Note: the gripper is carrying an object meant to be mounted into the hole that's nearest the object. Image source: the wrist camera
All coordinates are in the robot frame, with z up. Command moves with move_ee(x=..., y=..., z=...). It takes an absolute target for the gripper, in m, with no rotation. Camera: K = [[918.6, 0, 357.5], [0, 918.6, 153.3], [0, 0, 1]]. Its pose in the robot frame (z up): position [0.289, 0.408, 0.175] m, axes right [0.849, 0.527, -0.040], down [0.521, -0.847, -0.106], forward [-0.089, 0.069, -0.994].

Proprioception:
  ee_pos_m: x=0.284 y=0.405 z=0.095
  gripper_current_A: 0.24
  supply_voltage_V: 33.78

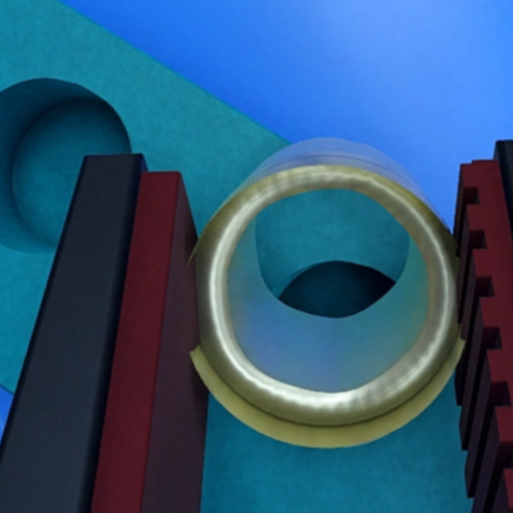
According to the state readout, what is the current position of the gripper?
x=0.284 y=0.405 z=0.095
